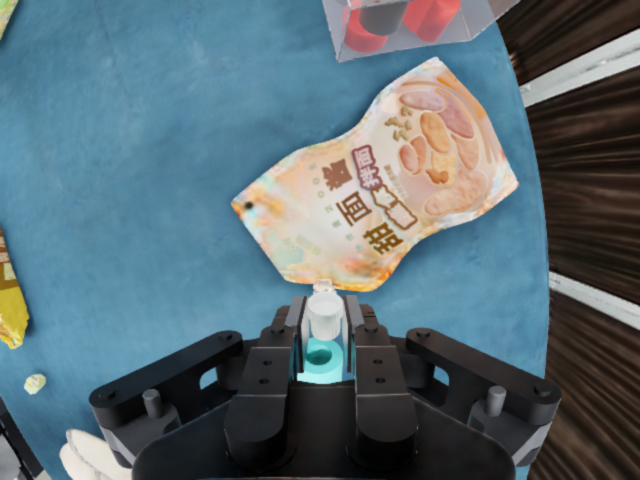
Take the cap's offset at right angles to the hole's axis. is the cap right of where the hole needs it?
yes
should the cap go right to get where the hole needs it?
no
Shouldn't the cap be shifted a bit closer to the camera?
No
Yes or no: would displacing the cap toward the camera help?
No
